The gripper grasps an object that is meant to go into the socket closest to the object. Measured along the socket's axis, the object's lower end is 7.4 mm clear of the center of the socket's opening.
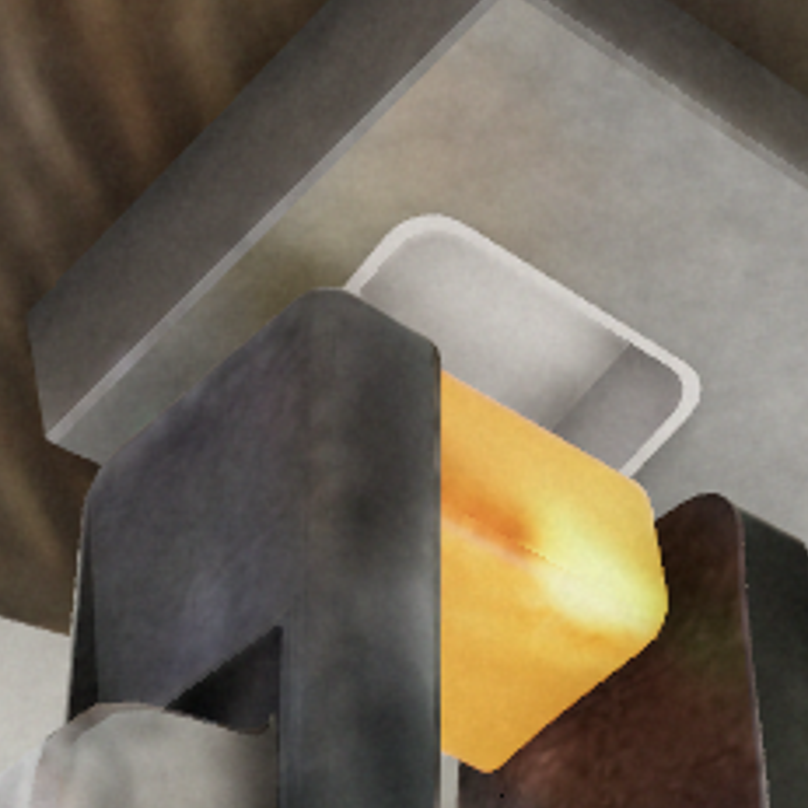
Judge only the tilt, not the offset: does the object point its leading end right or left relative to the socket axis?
right
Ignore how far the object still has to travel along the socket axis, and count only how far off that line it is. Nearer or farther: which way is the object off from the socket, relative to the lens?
Nearer
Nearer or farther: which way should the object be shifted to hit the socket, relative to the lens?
Farther
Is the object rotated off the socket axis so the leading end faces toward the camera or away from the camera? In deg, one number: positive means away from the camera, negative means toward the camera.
-1.7
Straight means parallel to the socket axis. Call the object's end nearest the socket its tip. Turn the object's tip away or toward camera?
away
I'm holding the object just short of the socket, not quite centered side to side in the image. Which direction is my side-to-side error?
Leftward.
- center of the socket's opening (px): (478, 404)
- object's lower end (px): (438, 485)
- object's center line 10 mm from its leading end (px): (468, 625)
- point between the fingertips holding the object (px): (465, 516)
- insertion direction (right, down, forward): [-0.23, -0.72, 0.66]
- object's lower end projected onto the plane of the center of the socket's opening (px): (412, 391)
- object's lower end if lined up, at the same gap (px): (506, 497)
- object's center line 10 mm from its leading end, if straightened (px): (476, 619)
